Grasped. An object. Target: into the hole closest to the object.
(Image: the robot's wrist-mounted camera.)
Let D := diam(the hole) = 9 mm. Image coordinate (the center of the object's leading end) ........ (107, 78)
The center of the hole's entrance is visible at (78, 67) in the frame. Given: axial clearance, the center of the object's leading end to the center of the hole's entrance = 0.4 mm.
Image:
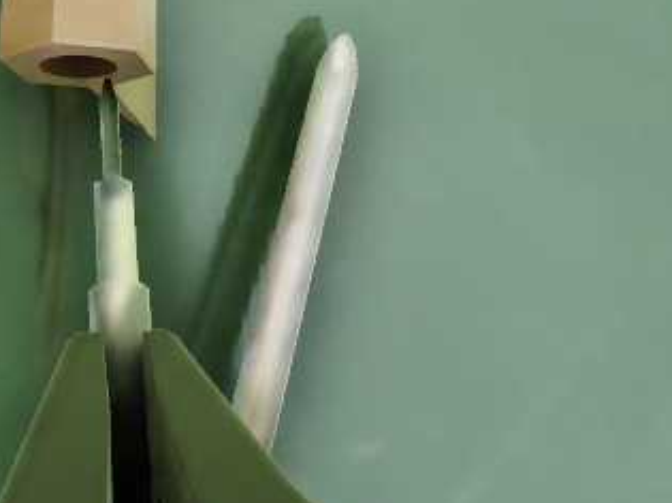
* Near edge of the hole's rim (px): (78, 55)
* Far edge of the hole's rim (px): (78, 78)
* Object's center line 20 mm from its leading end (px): (116, 258)
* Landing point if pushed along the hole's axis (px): (107, 75)
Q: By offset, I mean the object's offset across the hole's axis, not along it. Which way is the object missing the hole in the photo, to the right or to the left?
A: It's missing it to the right.
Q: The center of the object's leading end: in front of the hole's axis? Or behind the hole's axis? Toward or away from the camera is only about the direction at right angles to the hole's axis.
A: Behind
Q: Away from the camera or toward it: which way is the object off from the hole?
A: away
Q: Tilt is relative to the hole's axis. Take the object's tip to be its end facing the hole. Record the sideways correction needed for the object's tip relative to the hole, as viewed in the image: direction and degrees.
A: Right, 3.7°
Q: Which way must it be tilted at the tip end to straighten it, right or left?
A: right
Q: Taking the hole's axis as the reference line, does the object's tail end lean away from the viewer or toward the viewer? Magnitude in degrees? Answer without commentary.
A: 1.5° toward
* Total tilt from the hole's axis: 4.0°
